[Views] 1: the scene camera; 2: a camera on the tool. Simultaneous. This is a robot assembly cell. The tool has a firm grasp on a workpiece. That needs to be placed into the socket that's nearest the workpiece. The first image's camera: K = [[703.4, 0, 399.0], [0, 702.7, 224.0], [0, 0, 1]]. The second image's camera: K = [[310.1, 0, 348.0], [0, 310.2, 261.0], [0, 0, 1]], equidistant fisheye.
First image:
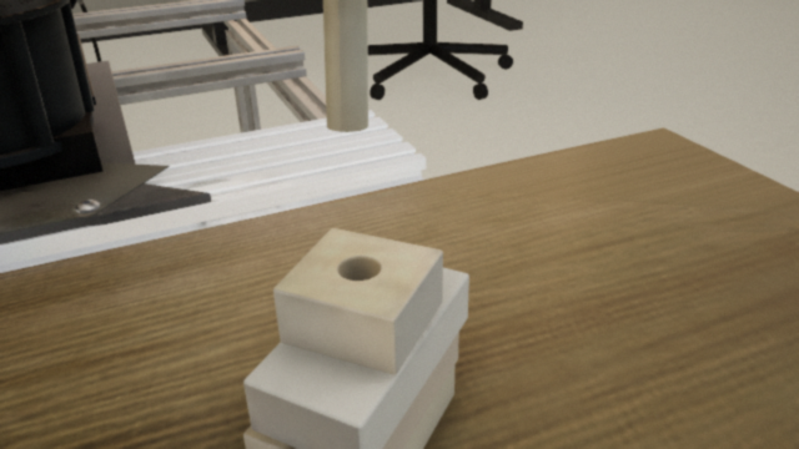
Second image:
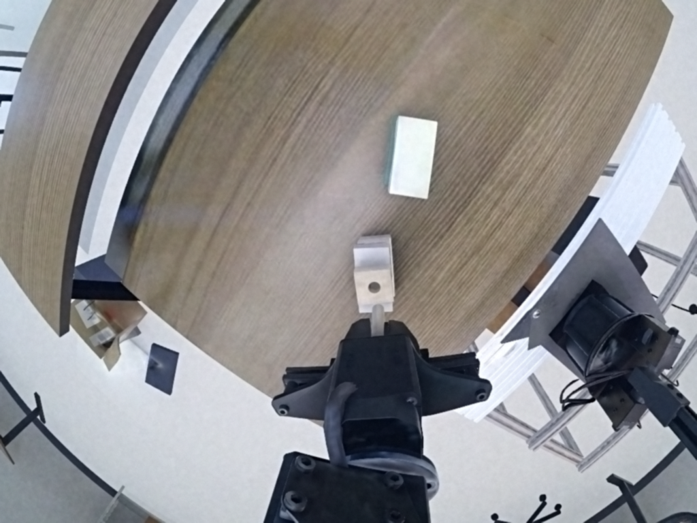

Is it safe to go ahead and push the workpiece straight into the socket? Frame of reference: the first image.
Not yet. Tilt the workpiece's tail end 3° left and 7° towards the camera, pivoting on its leading end. Shift the workpiece 0.6 mm right and 4.9 mm towards the camera. Then slide it straight in.
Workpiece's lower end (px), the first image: (347, 126)
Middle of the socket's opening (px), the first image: (359, 267)
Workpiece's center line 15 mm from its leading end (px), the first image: (346, 54)
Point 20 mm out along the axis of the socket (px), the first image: (354, 189)
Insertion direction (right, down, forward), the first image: [0.02, 0.87, 0.50]
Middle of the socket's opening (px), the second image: (374, 287)
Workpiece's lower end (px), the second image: (378, 309)
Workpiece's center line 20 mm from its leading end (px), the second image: (378, 325)
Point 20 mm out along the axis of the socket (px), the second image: (373, 297)
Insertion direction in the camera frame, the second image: [0.10, -0.29, 0.95]
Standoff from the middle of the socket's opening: 32.6 mm
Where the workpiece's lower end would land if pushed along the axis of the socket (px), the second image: (378, 291)
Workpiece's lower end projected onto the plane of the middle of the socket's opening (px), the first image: (356, 256)
